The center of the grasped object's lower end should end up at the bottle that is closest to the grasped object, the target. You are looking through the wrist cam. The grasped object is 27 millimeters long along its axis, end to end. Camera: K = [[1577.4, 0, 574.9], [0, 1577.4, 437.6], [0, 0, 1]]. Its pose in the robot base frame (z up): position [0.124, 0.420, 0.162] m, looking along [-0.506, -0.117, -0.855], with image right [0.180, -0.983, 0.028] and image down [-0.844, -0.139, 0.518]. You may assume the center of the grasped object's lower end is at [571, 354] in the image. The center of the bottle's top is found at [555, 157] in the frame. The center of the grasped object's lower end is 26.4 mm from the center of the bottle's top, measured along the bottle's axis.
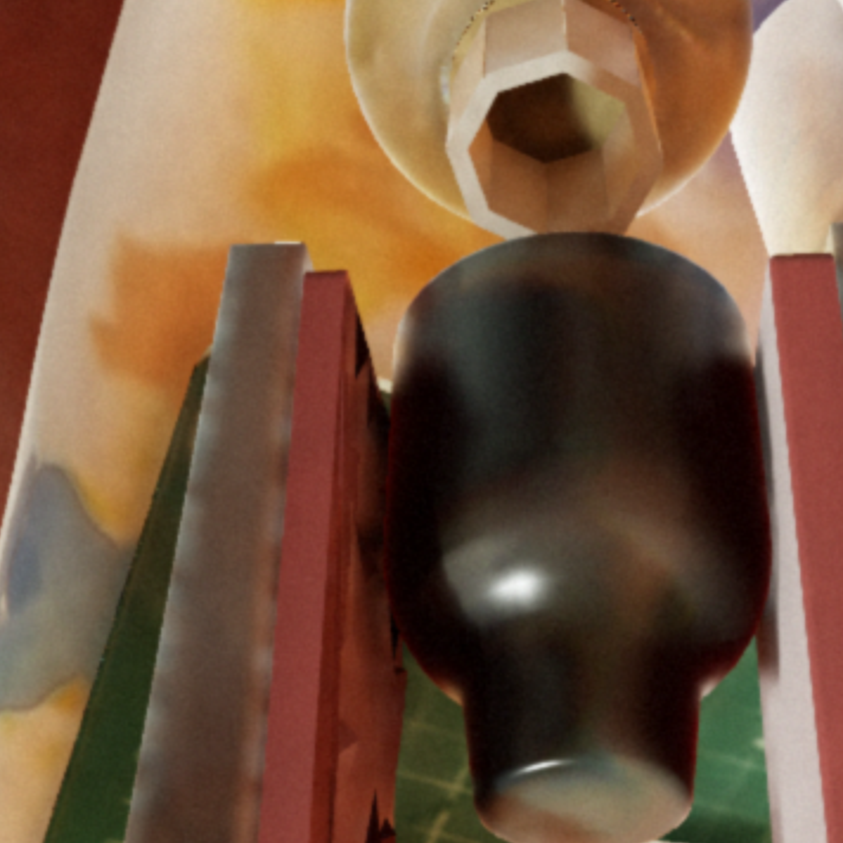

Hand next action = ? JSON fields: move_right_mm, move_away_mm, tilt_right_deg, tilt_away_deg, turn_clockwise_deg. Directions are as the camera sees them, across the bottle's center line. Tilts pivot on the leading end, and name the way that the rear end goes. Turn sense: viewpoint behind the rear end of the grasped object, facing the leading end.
{"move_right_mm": -0.4, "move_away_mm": -1.2, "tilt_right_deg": 1, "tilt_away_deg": -20, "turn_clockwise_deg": 0}

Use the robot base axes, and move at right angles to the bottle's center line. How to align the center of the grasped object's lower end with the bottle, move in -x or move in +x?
+x

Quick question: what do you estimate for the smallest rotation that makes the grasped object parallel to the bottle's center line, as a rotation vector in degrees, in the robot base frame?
[-4, 20, 0]

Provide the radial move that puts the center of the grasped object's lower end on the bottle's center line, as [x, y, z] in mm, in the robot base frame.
[1.1, 0.6, 0.0]

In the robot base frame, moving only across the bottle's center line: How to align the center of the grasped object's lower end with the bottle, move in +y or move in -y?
+y

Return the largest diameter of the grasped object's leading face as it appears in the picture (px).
355

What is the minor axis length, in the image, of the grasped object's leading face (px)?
236

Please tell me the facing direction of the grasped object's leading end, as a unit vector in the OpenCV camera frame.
[-0.02, -0.78, 0.62]

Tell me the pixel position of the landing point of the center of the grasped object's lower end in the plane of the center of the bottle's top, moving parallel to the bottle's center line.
[561, 173]
